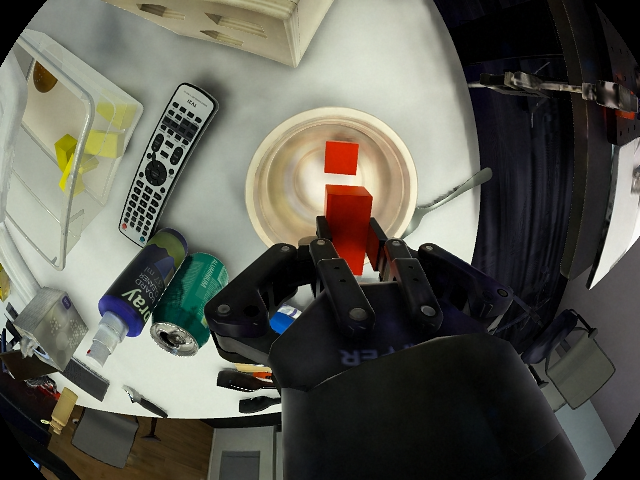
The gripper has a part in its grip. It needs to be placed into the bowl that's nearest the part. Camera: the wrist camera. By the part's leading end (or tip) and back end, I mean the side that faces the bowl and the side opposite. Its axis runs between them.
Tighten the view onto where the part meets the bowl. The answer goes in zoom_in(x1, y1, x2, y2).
zoom_in(180, 50, 470, 340)
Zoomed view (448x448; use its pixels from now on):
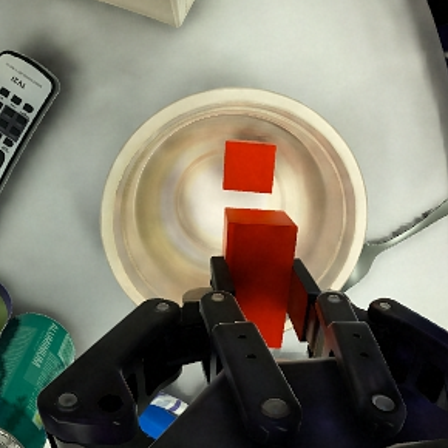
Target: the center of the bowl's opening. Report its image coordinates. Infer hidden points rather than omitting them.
(238, 229)
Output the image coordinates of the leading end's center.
(249, 266)
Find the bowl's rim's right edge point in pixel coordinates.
(353, 192)
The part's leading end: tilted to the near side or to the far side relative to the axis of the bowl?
far side
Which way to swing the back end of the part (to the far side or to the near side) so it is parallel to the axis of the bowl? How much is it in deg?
far side, 4.5 degrees
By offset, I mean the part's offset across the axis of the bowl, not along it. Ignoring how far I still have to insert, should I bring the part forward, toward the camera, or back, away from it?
I should bring it forward.
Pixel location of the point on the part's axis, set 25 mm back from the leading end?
(256, 286)
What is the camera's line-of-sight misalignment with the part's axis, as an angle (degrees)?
22.0 degrees
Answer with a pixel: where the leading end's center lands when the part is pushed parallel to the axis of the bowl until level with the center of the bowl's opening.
(243, 245)
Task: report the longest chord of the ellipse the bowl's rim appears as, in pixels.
243 px
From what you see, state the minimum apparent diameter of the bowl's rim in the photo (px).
228 px
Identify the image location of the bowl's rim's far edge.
(270, 327)
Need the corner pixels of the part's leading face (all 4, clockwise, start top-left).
(224, 207), (284, 210), (271, 319), (217, 317)
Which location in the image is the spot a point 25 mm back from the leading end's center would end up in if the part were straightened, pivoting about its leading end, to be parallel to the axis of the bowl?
(257, 290)
